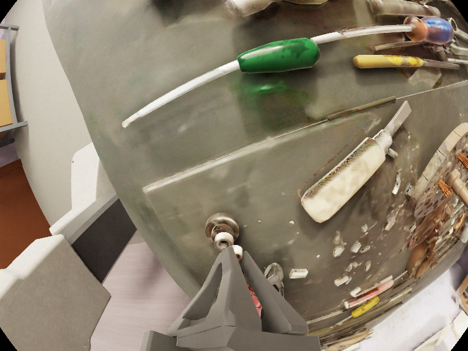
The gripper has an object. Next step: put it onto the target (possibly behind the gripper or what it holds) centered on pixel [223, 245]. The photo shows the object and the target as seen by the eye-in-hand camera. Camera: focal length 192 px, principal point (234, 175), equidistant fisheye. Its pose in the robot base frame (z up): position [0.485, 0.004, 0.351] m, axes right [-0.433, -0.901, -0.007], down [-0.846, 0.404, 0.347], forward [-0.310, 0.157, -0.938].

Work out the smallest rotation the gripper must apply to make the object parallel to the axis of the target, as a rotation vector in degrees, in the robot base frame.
[7, 8, 0]
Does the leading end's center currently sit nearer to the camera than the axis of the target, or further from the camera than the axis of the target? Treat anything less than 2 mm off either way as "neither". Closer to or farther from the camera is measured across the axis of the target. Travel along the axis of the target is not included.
neither
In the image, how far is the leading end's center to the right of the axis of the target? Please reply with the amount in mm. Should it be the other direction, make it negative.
10
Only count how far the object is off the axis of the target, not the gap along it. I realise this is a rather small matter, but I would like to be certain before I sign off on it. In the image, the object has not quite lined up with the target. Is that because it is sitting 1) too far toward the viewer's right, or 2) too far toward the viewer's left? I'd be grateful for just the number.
1
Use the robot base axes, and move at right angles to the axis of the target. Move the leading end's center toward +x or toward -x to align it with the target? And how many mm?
+x, 4 mm
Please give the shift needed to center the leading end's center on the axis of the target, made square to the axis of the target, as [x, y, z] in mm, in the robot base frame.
[3.9, 8.7, 0.0]
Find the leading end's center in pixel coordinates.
(235, 248)
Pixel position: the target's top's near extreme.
(223, 238)
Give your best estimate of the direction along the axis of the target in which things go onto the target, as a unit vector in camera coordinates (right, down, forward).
[0.01, -0.35, 0.94]
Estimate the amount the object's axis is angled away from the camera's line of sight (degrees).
52 degrees
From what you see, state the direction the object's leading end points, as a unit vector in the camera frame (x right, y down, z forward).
[0.06, -0.50, 0.86]
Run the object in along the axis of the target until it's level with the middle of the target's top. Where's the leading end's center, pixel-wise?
(235, 245)
